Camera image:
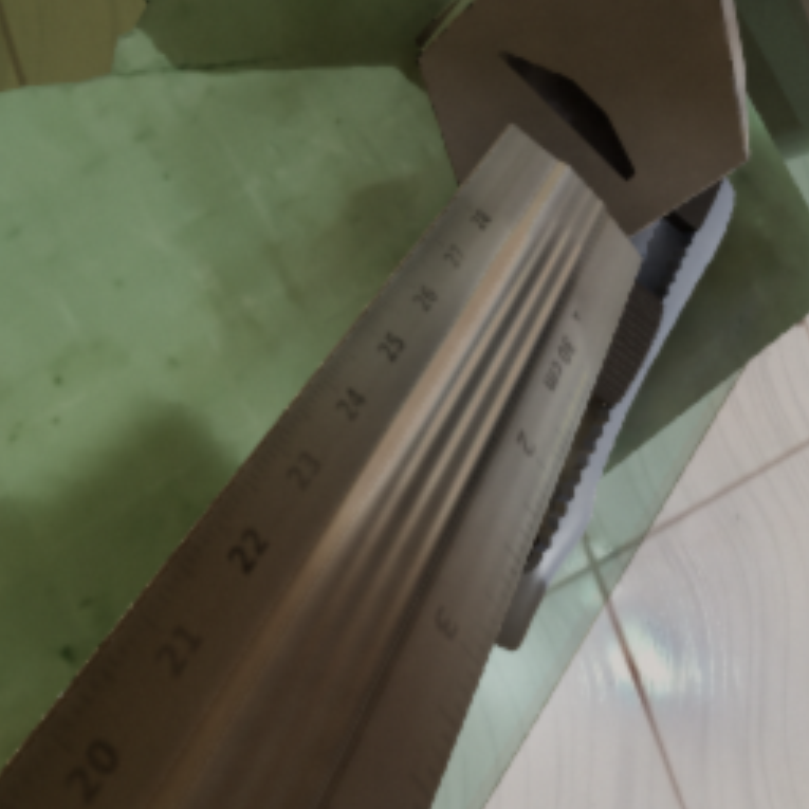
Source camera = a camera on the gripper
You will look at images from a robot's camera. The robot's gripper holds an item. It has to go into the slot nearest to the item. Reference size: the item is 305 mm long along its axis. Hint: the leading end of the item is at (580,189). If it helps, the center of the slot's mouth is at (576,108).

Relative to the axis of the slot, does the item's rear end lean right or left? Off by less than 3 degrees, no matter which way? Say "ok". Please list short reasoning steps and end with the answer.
Leading end at (580,189)
50 mm back along its center line: (472,383)
If it were straight, that would be at (524,398)
The difference has a component of 54.0 px left
At about 8.52 px/mm, that's 54.0 / 8.52 = 6.3 mm
Its rear end leans asin(6.3 / 50) = 7° that way, so its leading end points right
Answer: left
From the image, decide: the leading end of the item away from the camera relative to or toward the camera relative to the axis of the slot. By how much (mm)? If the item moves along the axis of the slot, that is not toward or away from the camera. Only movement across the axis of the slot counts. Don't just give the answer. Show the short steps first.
Leading end at (580,189), slot at (576,108)
Gap along the axis ≈ 27.6 mm
Pushed straight in, it lands at (599,117)
Its miss has a component of 3.5 px away from the camera
Scale that way ≈ 4.73 px/mm
Offset = 3.5 / 4.73 = 0.7 mm
Answer: away, 0.7 mm
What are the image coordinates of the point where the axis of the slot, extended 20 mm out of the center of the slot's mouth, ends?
(560,156)
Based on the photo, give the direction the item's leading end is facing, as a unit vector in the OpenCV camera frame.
[0.44, -0.46, 0.77]
